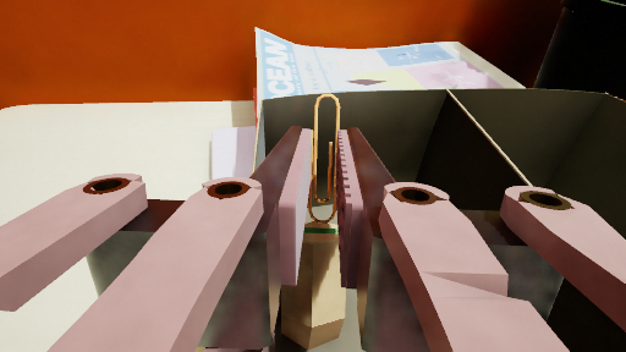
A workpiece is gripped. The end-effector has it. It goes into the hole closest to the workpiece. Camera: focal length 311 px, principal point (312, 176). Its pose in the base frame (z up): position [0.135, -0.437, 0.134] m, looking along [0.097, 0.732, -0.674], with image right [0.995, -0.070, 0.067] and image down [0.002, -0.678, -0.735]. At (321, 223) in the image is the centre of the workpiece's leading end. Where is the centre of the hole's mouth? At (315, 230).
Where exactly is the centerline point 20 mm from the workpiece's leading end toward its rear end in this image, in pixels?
(323, 170)

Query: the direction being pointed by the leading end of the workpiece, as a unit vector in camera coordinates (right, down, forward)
[-0.02, 0.98, 0.19]

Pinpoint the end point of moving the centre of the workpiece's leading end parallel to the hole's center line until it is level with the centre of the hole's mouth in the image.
(321, 228)

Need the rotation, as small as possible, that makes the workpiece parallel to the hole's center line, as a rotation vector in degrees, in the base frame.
[-3, 0, 0]

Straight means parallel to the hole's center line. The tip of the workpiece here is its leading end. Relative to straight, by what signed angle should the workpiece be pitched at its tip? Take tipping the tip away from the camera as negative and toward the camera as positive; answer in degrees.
+3°

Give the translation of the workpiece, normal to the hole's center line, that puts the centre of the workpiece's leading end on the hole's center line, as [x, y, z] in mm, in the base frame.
[-2.7, -1.6, 1.1]

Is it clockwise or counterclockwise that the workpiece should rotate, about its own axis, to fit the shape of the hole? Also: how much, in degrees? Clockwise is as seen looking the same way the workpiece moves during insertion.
Counterclockwise, 4°

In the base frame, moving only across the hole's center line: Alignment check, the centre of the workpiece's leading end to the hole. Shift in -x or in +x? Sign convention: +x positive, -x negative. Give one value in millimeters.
-3

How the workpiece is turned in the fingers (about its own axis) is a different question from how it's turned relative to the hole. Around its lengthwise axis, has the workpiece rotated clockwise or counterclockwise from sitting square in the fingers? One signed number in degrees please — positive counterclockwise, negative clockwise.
-5

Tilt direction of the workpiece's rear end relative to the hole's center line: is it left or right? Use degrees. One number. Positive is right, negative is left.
0
